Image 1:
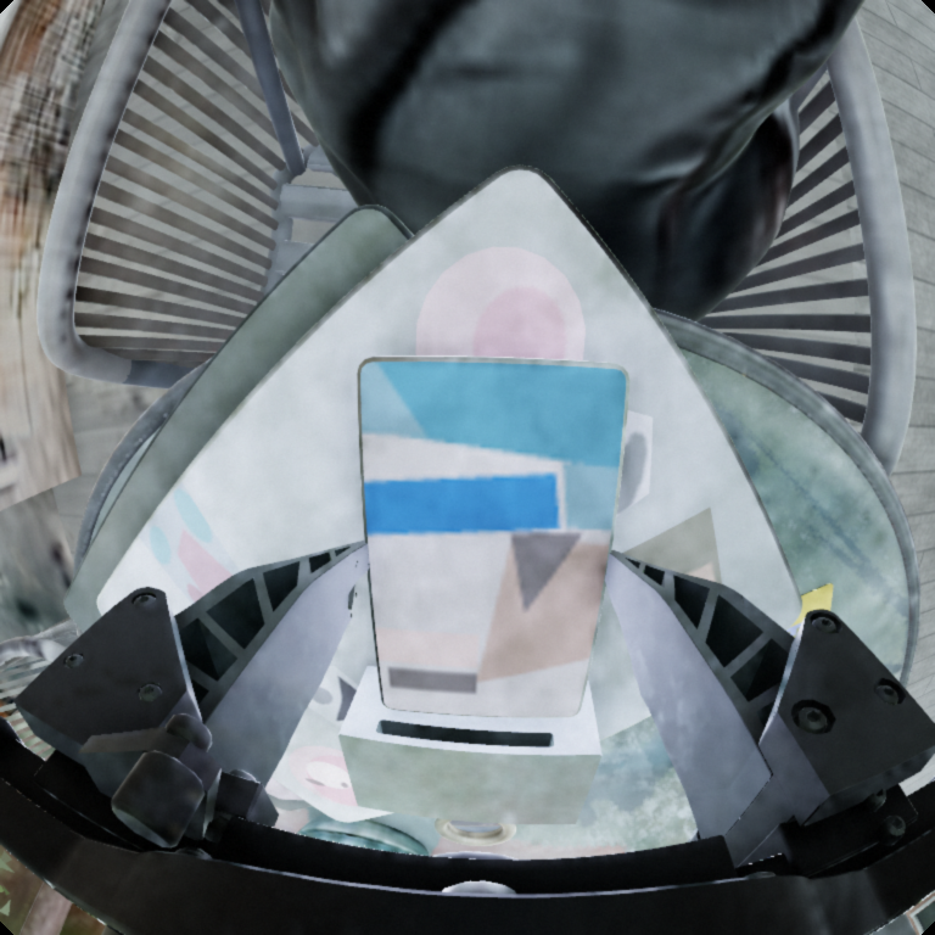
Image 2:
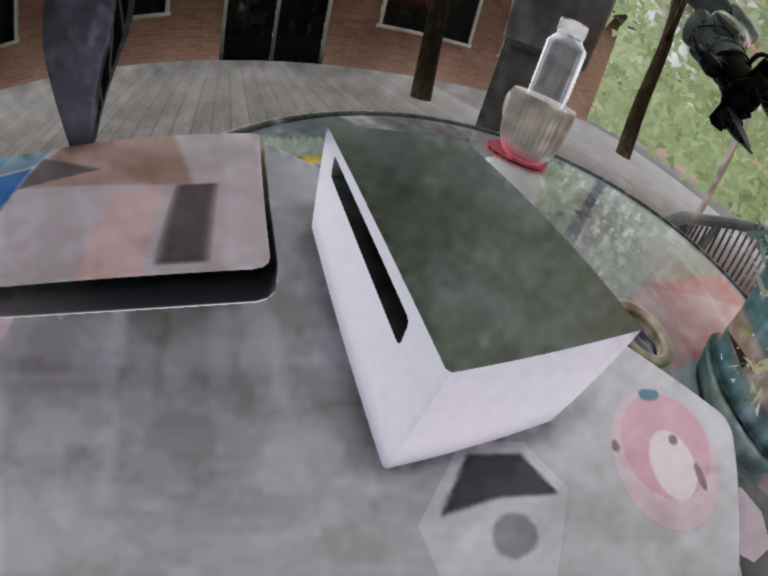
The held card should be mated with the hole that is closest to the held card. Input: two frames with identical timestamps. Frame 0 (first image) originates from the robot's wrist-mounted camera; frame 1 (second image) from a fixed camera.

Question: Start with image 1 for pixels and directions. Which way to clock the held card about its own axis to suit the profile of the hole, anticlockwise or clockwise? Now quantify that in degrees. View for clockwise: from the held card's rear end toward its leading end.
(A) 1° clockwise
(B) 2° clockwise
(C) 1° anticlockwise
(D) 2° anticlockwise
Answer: B
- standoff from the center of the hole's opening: 21.0 mm
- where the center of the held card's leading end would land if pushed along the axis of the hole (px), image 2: (357, 193)
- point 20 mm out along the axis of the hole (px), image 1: (465, 699)
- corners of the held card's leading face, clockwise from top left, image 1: (388, 697), (574, 705), (576, 718), (384, 710)

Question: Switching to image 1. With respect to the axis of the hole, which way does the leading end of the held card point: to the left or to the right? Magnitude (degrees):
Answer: 0°
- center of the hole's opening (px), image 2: (358, 226)
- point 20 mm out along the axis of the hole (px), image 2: (272, 226)
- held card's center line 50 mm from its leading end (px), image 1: (486, 581)

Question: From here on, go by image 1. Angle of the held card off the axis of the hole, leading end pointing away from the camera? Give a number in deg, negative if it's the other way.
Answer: -1
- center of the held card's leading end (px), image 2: (267, 191)
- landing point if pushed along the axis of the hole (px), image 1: (478, 749)
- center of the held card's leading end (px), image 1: (480, 711)
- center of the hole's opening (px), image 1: (464, 736)

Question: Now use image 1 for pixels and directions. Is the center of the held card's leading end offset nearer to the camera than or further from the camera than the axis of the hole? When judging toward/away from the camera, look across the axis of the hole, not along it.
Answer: nearer

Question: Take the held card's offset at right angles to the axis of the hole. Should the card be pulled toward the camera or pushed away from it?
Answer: pushed
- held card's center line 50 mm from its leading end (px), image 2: (61, 205)
